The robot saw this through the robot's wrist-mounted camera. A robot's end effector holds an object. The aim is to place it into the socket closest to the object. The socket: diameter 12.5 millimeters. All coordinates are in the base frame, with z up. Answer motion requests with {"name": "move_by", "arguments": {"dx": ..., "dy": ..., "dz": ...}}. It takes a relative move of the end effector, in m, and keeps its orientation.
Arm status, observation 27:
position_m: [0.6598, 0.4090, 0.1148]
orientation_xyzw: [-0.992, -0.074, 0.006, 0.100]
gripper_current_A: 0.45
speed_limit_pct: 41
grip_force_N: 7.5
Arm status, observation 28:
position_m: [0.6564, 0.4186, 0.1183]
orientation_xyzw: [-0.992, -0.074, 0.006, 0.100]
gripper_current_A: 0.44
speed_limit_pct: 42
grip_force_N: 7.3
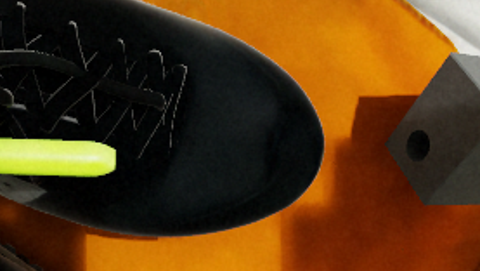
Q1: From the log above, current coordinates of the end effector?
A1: [0.6564, 0.4186, 0.1183]

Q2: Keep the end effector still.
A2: {"name": "move_by", "arguments": {"dx": 0.0000, "dy": 0.0000, "dz": 0.0000}}

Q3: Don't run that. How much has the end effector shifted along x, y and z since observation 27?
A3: [-0.0034, 0.0096, 0.0035]
